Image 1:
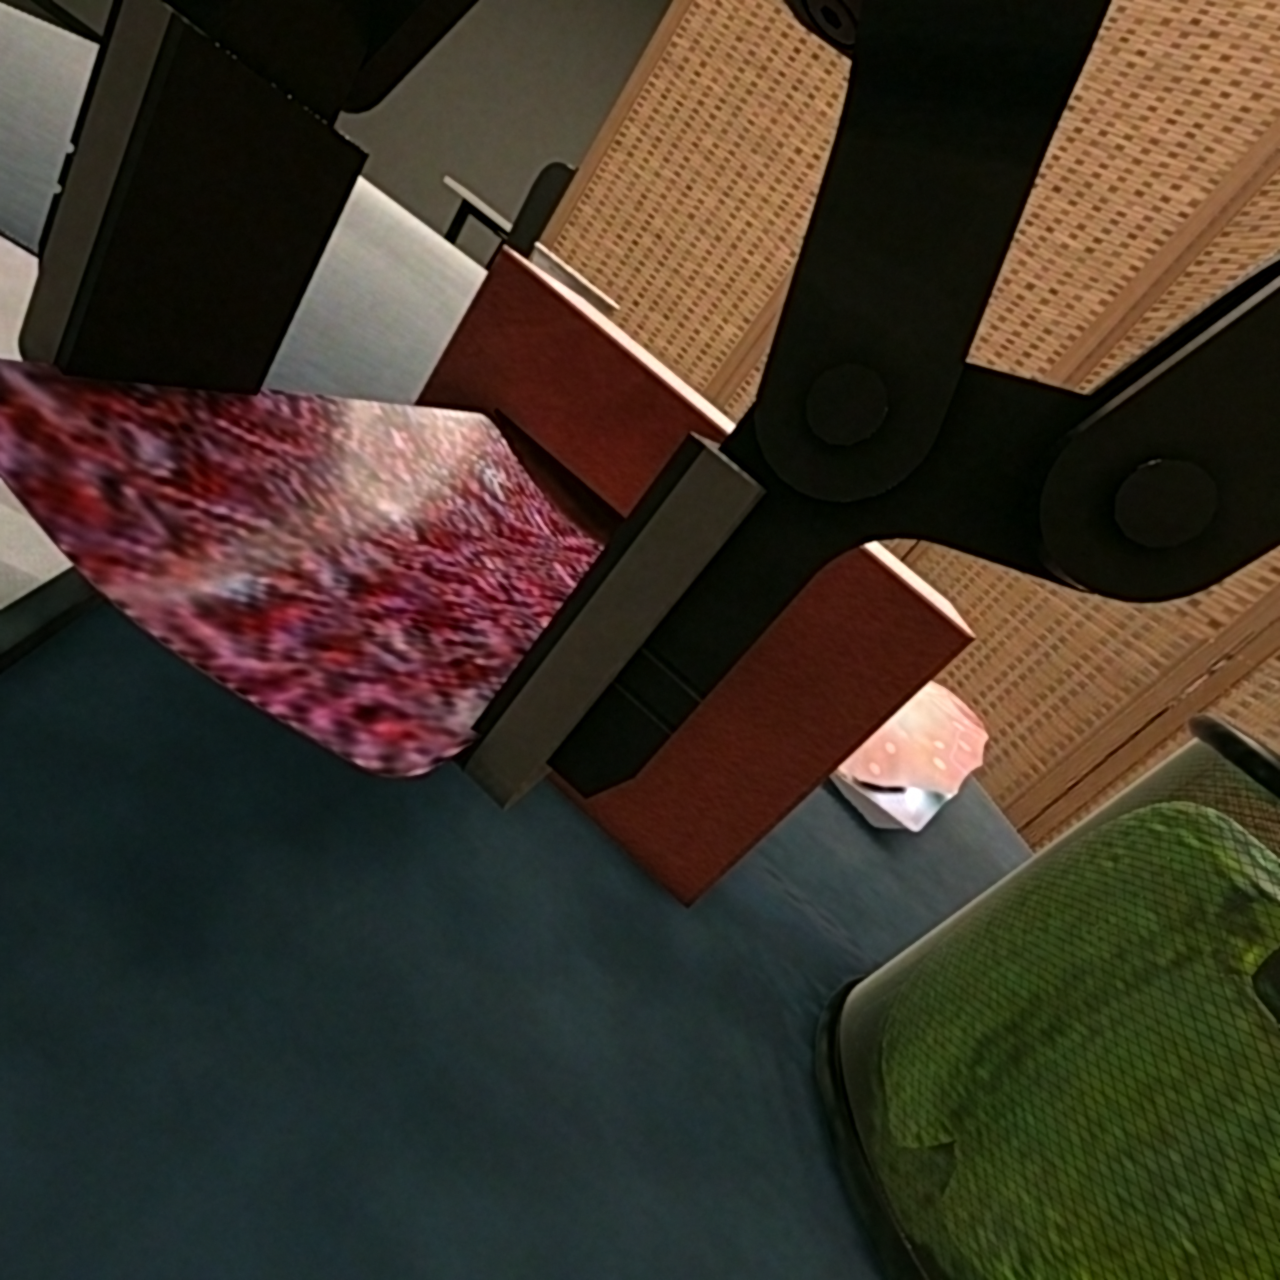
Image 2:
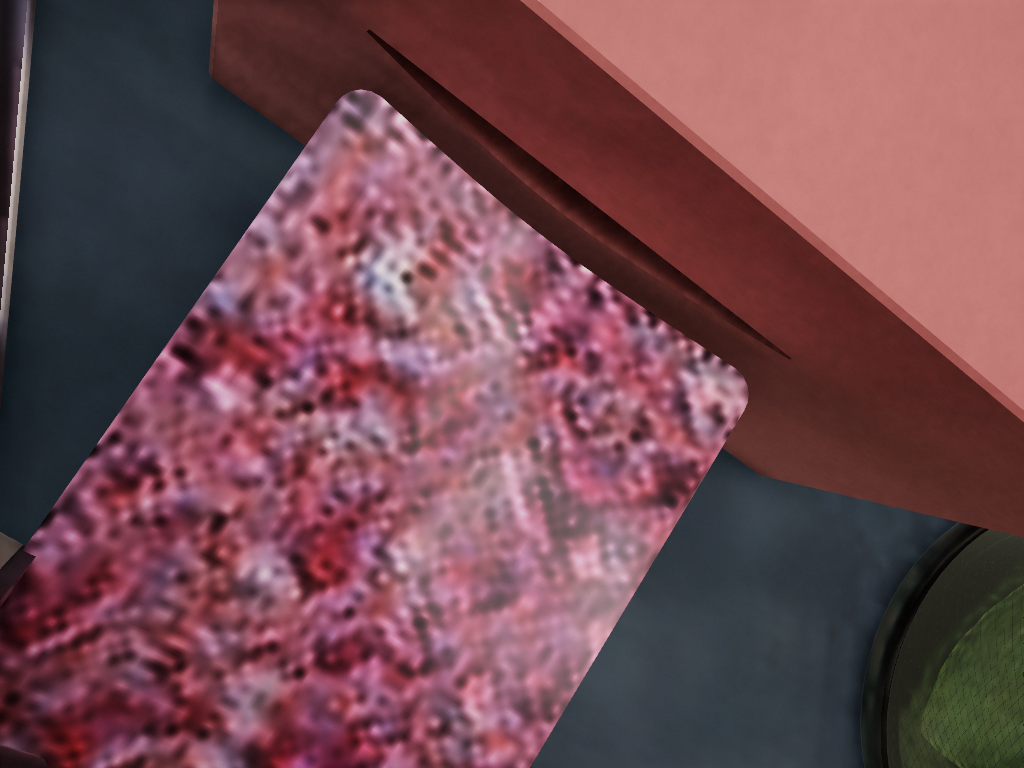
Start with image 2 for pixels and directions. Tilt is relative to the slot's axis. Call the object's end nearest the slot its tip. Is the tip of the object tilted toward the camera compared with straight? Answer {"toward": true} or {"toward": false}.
{"toward": true}
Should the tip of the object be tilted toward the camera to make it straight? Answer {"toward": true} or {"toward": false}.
{"toward": false}
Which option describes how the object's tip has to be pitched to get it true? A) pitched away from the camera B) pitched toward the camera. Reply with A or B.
A
